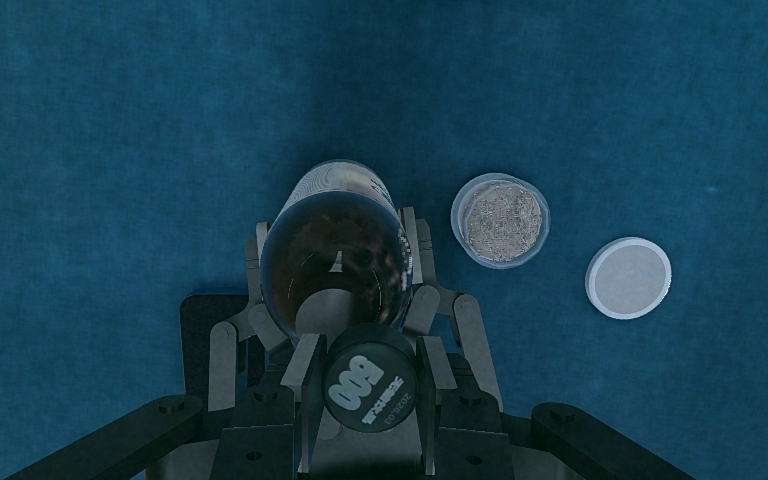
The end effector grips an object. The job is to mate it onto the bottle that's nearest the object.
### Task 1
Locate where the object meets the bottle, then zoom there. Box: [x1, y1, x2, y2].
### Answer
[230, 270, 440, 480]
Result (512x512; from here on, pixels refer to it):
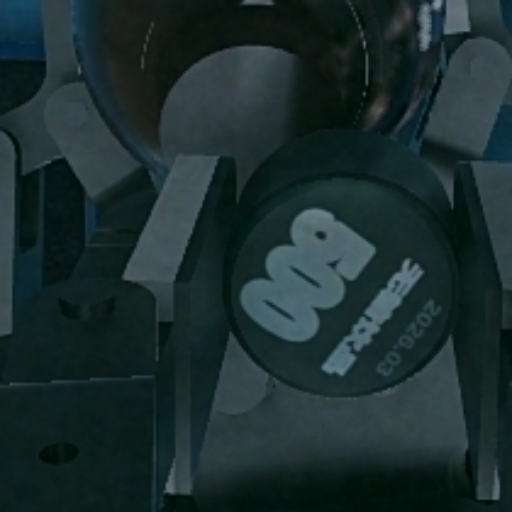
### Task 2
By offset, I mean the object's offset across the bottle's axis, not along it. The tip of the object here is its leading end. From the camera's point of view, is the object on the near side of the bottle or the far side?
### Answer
The far side.
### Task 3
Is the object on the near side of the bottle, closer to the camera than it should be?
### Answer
No
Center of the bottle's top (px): (252, 132)
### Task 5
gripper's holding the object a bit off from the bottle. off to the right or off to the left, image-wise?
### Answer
to the right
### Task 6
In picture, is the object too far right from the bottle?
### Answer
Yes
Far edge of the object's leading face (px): (344, 334)
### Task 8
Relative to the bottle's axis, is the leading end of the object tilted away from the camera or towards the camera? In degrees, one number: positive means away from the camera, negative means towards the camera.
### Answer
3
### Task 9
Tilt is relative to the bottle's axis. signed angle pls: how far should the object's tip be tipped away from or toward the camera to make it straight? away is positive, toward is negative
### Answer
-3°
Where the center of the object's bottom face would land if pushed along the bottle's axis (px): (341, 202)
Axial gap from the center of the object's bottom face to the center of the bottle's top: 8 mm
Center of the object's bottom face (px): (344, 233)
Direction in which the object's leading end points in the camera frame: [-0.01, -0.19, 0.98]
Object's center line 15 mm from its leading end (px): (341, 289)
